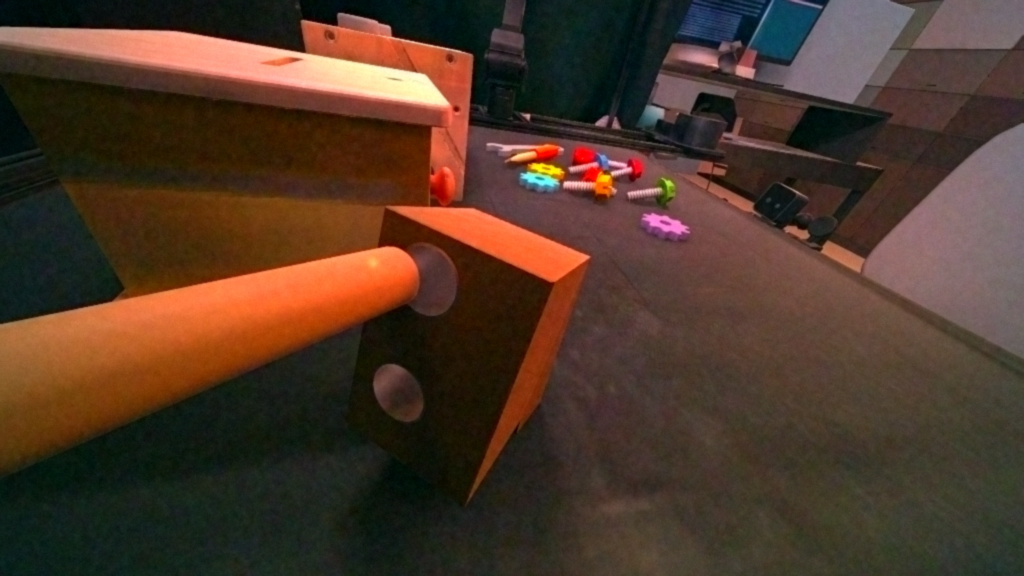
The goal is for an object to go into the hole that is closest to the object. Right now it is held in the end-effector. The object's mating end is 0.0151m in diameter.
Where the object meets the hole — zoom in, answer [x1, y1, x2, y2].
[150, 90, 520, 460]
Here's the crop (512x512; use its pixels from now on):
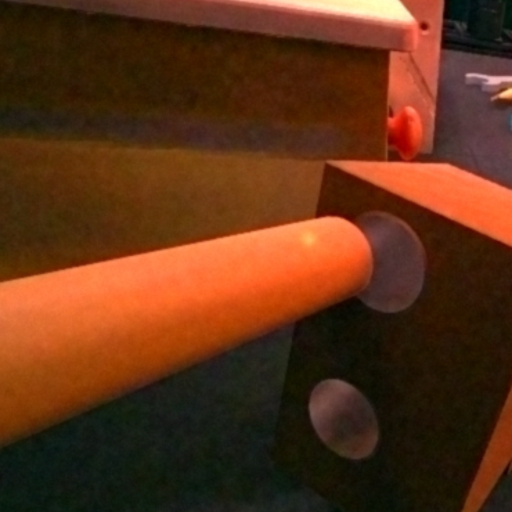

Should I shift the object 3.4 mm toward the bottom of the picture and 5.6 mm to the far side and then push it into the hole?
Not yet. That move goes the wrong way. Tilt the object's back end 3 degrees toward the top of the picture and 3 degrees to the near side, pivoting on its leading end. Shift the object 3.4 mm toward the bottom of the picture and 5.6 mm to the near side. Then push it straight in.
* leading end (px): (346, 254)
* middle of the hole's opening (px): (381, 265)
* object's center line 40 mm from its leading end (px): (73, 343)
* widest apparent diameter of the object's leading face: 79 px
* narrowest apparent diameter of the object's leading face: 56 px
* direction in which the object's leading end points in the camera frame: [0.42, -0.27, 0.87]
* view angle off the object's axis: 46 degrees
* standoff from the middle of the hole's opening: 1.5 mm
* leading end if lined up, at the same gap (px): (376, 266)
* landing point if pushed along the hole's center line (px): (352, 253)
